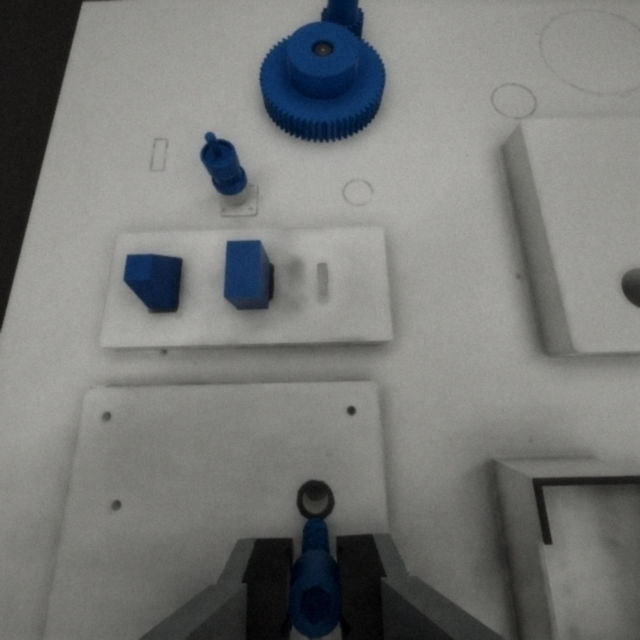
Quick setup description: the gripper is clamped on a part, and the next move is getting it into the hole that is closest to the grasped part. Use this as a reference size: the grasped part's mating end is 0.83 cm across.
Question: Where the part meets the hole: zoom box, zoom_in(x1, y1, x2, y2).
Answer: zoom_in(250, 450, 430, 630)
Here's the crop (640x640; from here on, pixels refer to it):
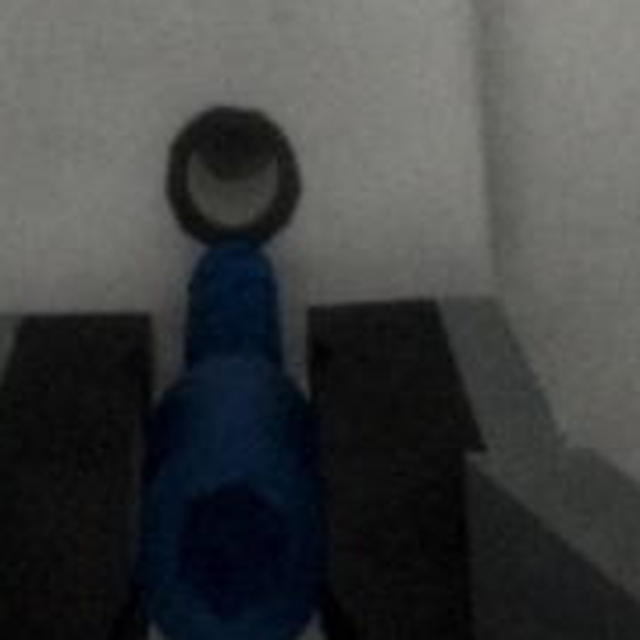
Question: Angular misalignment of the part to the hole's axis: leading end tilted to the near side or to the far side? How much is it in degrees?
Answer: 0°
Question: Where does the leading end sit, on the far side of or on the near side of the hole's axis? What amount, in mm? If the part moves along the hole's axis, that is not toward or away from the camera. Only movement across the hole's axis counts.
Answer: far side, 8.5 mm
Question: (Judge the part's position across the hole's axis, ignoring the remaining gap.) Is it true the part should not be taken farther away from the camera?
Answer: Yes
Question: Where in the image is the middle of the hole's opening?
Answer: [232, 179]
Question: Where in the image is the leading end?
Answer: [233, 286]
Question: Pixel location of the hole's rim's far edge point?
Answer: [229, 231]
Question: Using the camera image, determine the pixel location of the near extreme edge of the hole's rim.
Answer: [235, 128]
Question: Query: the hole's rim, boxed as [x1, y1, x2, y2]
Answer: [186, 128, 278, 231]
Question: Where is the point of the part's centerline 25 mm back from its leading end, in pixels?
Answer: [231, 506]
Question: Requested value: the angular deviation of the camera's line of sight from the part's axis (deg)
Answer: 27°
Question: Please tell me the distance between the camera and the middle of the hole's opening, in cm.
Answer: 10.8 cm
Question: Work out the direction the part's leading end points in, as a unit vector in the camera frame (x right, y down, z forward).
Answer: [-0.01, 0.21, 0.98]
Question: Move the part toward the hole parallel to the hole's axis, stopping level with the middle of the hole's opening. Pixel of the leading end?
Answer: [233, 280]
